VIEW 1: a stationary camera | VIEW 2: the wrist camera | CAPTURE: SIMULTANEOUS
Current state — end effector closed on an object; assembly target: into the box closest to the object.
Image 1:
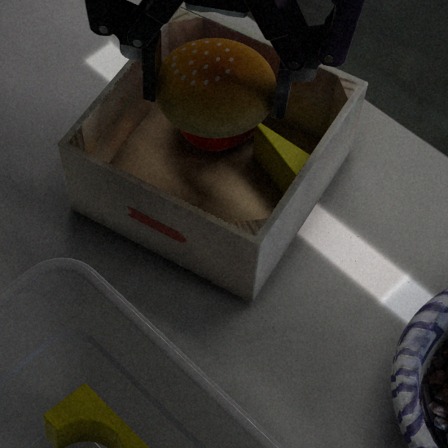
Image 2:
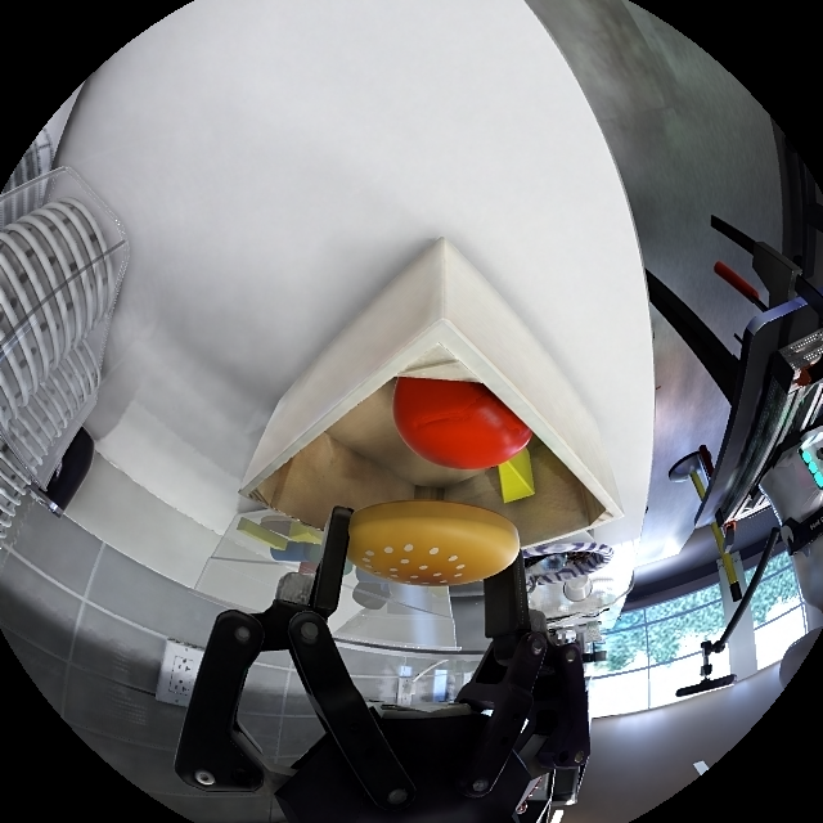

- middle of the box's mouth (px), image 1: (215,112)
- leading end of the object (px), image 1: (215,93)
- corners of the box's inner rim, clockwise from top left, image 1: (180,6), (359,84), (255,236), (66,141)
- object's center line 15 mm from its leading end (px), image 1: (215,74)
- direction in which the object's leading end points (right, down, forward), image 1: [0.00, 0.49, 0.87]
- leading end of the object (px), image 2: (430,536)
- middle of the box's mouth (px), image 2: (428,517)
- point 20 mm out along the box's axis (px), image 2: (425,562)
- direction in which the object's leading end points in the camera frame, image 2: [0.08, -0.72, 0.69]
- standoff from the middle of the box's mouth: 11 mm
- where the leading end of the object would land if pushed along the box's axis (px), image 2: (431,513)
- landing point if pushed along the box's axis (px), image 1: (214,105)
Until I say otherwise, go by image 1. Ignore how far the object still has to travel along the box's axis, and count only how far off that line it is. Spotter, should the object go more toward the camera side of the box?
Yes
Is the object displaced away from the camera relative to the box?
Yes
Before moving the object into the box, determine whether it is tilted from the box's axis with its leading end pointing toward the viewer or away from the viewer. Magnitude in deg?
toward, 1°
